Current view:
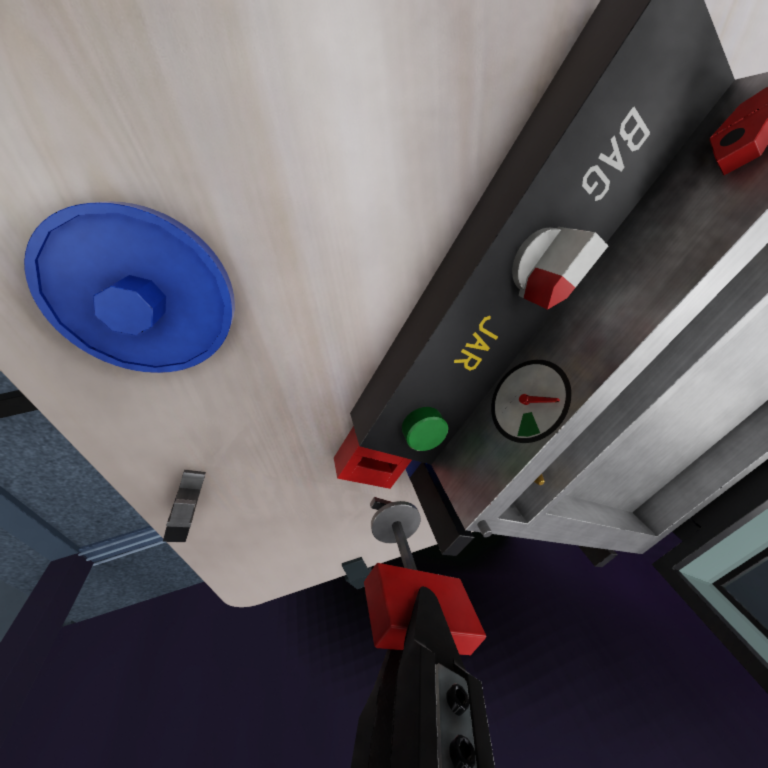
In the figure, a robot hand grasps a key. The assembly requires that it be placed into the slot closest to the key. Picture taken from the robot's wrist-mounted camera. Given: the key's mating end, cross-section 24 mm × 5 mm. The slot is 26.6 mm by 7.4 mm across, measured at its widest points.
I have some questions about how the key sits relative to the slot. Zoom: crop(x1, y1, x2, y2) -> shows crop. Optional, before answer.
crop(290, 380, 550, 640)
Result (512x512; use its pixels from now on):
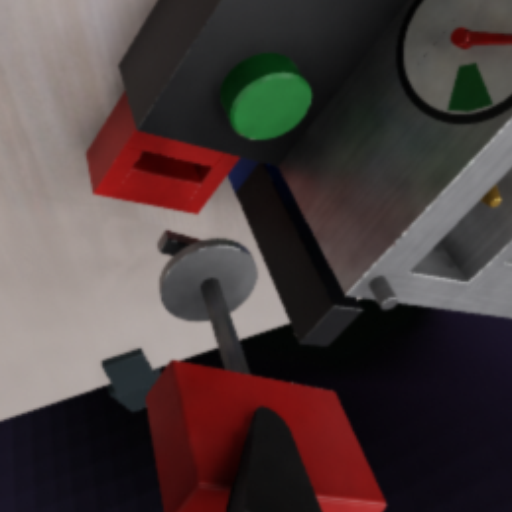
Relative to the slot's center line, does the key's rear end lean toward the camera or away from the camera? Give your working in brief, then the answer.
If it were straight, the key would be seen about 56° from end-on
It's seen about 46° from end-on
Its rear end leans 56 - 46 = 10° toward the camera, so its leading end points away from the camera
Answer: Toward
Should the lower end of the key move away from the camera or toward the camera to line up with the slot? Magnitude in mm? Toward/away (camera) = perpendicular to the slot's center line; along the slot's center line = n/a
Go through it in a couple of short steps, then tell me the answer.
Leading end at (196, 243), slot at (173, 168)
Gap along the axis ≈ 33.6 mm
Pushed straight in, it lands at (168, 157)
Its miss has a component of 12.7 px toward the camera
Scale that way ≈ 2.08 px/mm
Offset = 12.7 / 2.08 = 6.1 mm
Answer: Away, 6.1 mm
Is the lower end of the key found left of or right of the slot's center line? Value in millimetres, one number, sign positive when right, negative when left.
-0.5
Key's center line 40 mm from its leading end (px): (238, 374)
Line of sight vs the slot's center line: 49°
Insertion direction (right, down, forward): [-0.26, -0.52, 0.81]
